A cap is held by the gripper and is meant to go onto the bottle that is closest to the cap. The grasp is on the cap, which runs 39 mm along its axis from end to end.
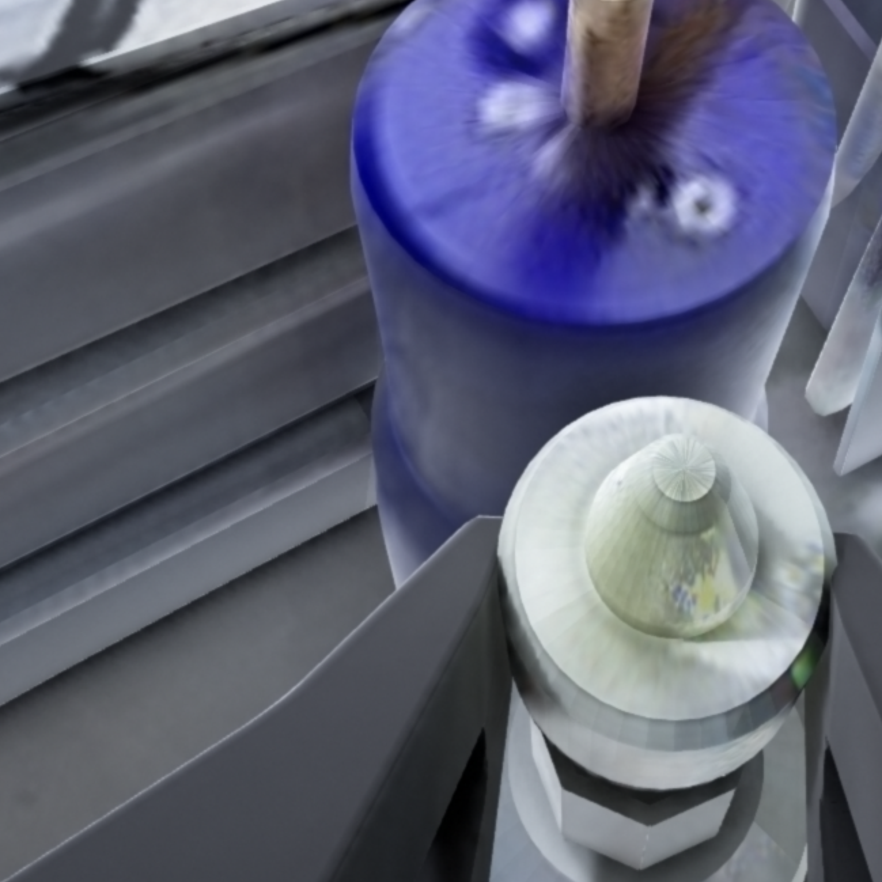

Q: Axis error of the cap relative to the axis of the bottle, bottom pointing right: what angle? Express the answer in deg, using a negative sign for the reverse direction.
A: +0.9

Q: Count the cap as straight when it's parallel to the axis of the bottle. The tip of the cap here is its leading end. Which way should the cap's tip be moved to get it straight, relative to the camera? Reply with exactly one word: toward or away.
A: toward

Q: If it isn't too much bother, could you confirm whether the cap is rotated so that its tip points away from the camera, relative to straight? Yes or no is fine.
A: Yes

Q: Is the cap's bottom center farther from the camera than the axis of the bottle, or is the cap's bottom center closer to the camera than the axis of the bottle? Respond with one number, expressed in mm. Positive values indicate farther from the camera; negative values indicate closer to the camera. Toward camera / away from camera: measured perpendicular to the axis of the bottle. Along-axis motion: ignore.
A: +3.7

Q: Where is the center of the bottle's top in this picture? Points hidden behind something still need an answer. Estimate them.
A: [647, 698]

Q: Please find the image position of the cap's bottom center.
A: [654, 632]

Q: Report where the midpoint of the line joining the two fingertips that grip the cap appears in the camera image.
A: [663, 593]

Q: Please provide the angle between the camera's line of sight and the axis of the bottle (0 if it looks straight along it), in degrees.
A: 14.6°

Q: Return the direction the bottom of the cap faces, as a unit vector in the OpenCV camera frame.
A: [-0.03, 0.51, 0.86]

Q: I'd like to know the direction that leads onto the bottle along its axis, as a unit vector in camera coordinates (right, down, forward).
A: [-0.06, 0.56, 0.82]

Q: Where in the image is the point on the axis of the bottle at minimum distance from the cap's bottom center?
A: [650, 683]

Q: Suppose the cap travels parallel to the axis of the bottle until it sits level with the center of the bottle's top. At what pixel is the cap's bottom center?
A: [651, 649]

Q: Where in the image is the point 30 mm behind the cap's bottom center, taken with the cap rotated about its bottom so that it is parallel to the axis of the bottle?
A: [678, 482]

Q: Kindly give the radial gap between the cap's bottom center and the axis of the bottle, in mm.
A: 3.7 mm
